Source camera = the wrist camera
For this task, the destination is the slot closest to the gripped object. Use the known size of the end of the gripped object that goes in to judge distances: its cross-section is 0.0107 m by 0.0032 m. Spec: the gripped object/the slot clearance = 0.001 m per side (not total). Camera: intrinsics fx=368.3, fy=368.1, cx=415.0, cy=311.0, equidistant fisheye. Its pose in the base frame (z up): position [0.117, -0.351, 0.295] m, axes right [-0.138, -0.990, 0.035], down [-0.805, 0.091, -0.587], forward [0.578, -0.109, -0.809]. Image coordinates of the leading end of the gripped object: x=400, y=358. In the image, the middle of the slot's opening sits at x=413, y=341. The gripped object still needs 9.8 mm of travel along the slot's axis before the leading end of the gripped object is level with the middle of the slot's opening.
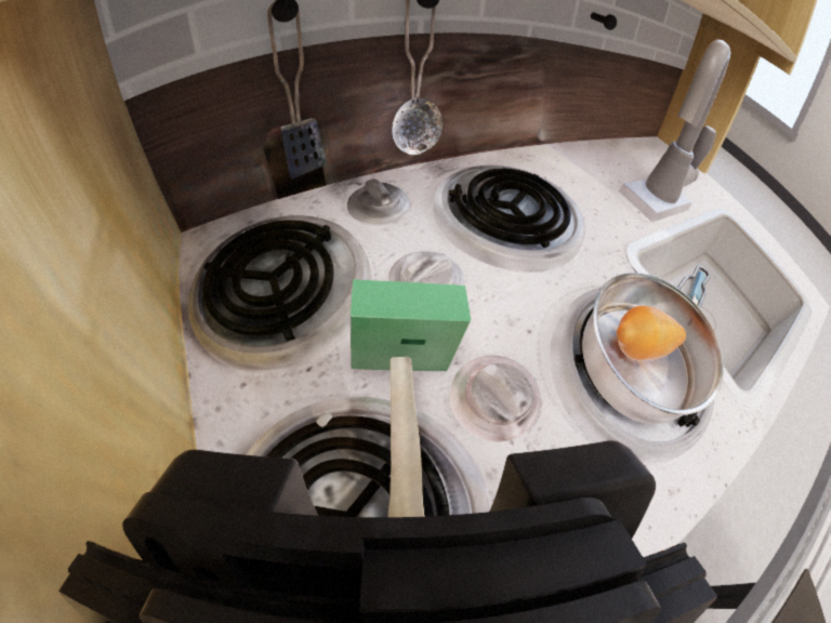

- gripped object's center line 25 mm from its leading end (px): x=401, y=405

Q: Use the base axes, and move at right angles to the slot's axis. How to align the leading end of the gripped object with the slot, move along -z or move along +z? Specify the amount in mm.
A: 0.6 mm -z
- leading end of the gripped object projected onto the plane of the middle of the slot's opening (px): x=400, y=341

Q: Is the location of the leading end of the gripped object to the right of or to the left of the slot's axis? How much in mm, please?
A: 6.6 mm left

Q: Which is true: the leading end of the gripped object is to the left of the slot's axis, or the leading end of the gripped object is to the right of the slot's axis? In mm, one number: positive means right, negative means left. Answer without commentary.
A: -6.6
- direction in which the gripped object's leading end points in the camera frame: [-0.04, -0.80, 0.60]

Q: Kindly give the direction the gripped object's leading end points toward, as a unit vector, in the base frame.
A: [0.99, -0.10, -0.01]
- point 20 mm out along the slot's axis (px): x=415, y=377

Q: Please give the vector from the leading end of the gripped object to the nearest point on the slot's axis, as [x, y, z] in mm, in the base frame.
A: [-0.6, -6.6, -0.6]

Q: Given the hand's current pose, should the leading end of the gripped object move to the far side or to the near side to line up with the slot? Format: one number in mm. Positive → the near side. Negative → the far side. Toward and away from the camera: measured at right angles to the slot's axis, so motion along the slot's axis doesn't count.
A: -0.8

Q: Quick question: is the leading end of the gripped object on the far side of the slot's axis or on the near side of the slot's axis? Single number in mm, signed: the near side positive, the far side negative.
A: 0.8

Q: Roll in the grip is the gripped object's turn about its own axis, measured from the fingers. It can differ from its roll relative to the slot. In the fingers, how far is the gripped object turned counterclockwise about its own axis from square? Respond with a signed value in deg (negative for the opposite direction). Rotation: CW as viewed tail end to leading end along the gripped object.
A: 3

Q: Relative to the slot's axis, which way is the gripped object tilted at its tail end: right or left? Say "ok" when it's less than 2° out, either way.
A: ok
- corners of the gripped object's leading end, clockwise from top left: x=390, y=357, x=411, y=356, x=411, y=359, x=390, y=360
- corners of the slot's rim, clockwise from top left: x=401, y=338, x=426, y=339, x=424, y=344, x=400, y=344

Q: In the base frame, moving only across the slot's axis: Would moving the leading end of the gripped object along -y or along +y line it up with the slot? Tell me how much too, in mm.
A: 6.6 mm -y
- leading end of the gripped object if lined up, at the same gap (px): x=414, y=358

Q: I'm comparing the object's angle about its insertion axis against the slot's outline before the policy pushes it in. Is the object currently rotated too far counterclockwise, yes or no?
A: Yes.

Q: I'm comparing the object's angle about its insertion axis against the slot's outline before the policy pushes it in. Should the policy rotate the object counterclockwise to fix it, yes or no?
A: No.
